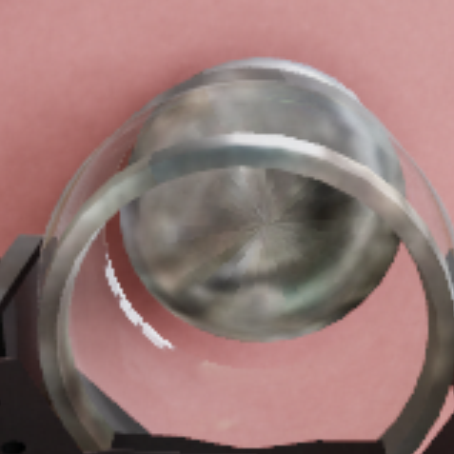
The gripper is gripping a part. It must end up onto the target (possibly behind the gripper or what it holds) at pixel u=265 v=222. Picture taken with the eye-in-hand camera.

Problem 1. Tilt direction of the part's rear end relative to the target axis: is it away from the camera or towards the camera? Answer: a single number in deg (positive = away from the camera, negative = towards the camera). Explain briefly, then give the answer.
If it were straight, the part would be seen about 22° from end-on
It's seen about 17° from end-on
Its rear end leans 22 - 17 = 5° towards the camera, so its leading end points away from the camera
Answer: -5
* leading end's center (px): [254, 233]
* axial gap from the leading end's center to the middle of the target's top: 6.5 mm
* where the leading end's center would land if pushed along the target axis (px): [252, 223]
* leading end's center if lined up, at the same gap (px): [267, 233]
